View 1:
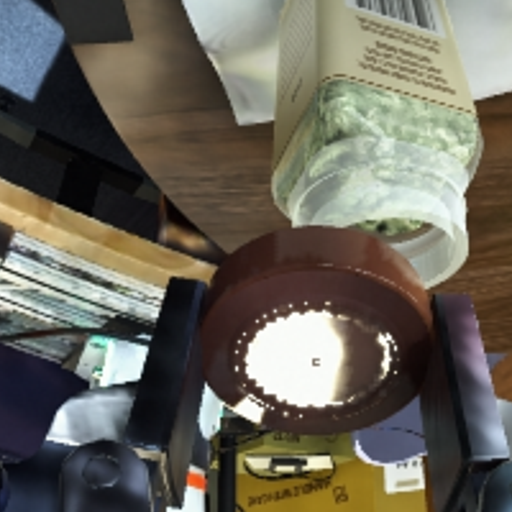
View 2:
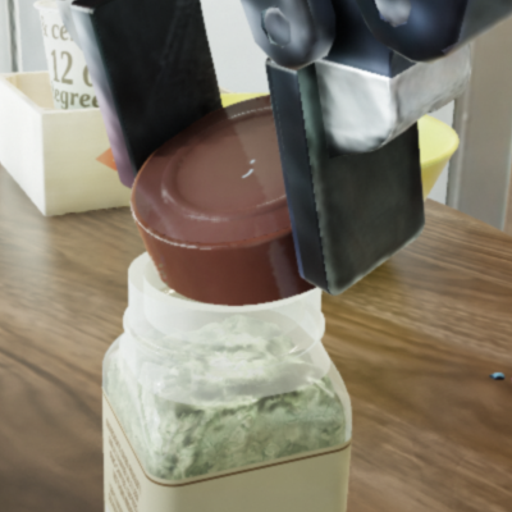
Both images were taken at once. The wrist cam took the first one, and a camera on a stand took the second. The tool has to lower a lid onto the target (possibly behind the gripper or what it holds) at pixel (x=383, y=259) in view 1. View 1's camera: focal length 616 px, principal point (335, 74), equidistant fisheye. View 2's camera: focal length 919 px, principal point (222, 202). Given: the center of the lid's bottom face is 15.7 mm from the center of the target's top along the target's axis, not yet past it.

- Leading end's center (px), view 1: (316, 320)
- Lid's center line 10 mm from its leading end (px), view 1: (317, 354)
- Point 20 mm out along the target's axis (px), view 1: (391, 343)
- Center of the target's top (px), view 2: (224, 270)
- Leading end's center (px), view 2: (271, 217)
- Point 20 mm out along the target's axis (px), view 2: (227, 171)
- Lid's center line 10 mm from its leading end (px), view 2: (256, 171)
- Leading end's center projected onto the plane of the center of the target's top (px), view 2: (268, 299)
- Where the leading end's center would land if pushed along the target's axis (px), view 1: (314, 253)
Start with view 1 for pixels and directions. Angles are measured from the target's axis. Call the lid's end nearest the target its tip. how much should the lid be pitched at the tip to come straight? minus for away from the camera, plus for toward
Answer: +24°
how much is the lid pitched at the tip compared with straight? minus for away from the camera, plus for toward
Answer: -24°
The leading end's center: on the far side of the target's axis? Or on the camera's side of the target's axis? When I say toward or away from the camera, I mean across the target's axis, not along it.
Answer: Camera's side
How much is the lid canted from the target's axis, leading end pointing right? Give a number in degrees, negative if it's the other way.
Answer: -1
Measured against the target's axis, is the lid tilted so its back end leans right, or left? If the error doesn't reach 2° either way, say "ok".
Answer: ok
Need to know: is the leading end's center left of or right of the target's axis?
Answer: Left
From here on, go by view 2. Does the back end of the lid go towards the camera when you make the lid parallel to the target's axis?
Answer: No
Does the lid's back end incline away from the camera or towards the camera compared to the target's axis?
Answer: Towards
